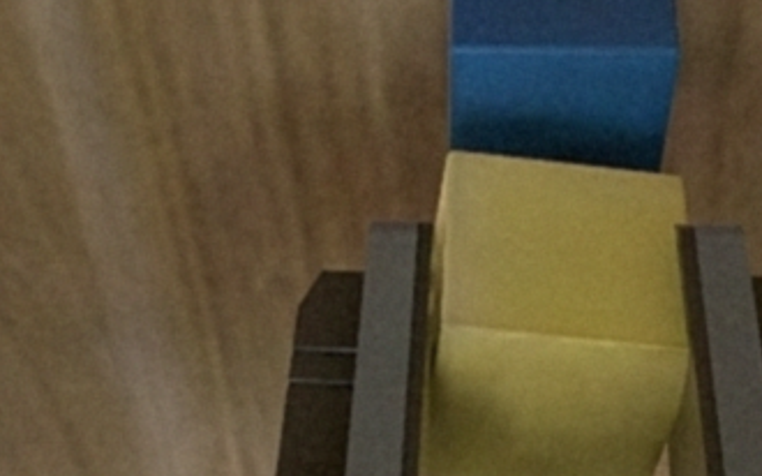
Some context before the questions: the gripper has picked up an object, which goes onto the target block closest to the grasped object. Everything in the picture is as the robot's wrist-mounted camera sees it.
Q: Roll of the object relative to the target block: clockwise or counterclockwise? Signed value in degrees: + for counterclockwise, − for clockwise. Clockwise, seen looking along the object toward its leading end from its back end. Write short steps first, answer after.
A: Across its leading end, its midline runs from (433, 230) to (657, 254)
Matched to the target block, that would run from (432, 239) to (659, 245)
So it's rolled about 7° clockwise
=> -7

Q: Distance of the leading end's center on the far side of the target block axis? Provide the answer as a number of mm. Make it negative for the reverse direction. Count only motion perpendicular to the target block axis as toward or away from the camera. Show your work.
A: Leading end at (546, 242), target block at (558, 128)
Gap along the axis ≈ 11.2 mm
Pushed straight on, it lands at (544, 168)
Its miss has a component of 38.9 px to the far side
Scale that way ≈ 5.7 px/mm
Offset = 38.9 / 5.7 = 6.8 mm
=> 6.8

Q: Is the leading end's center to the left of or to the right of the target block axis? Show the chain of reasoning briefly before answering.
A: Leading end at (546, 242), target block at (558, 128)
Gap along the axis ≈ 11.2 mm
Pushed straight on, it lands at (544, 168)
Its miss has a component of 15.1 px left
Scale that way ≈ 8.59 px/mm
Offset = 15.1 / 8.59 = 1.8 mm
=> Left

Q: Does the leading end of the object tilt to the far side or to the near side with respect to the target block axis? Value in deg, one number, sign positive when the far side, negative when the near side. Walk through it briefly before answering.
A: Leading end at (546, 242)
20 mm back along its center line: (548, 378)
If it were straight, that would be at (549, 390)
The difference has a component of 10.5 px to the near side
At about 5.09 px/mm, that's 10.5 / 5.09 = 2.1 mm
Its back end leans asin(2.1 / 20) = 6° that way, so its leading end points to the far side
=> 6

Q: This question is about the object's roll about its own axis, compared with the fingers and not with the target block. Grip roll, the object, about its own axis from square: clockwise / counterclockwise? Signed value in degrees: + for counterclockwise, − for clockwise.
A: -8
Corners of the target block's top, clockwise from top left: (447, 47), (683, 51), (657, 201), (446, 197)
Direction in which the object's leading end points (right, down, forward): [0.03, -0.75, 0.66]
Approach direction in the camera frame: [0.02, -0.82, 0.58]
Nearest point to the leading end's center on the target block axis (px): (560, 204)
